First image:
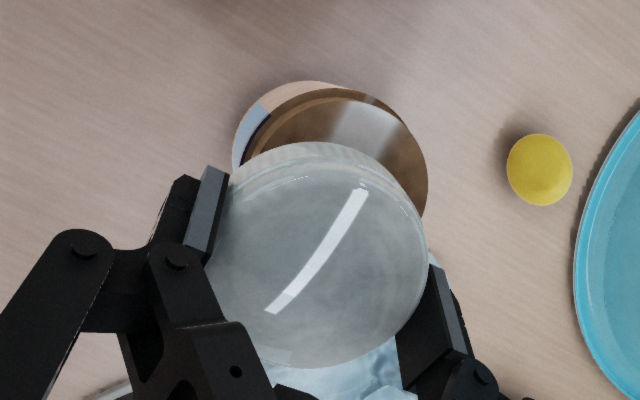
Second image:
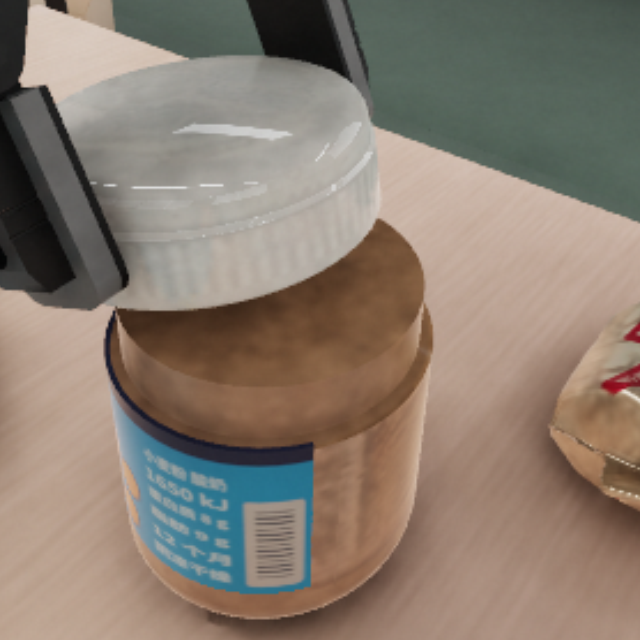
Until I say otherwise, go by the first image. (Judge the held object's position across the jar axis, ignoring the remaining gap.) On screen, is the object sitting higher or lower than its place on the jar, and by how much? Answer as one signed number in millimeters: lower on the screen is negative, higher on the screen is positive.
-15 mm
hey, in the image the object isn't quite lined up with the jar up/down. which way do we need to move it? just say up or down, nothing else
up
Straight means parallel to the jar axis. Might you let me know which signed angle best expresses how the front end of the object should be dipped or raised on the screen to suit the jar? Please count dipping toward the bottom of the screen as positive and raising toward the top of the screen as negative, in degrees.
+8°
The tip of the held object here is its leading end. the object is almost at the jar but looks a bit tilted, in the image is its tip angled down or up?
its tip is angled up.
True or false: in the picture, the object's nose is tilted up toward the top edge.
True
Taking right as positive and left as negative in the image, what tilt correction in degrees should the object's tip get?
-4°
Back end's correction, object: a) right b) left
a
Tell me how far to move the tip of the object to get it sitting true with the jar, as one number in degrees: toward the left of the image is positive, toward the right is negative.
4°
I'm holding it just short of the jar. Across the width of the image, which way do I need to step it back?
To the right.
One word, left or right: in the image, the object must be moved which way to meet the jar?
right
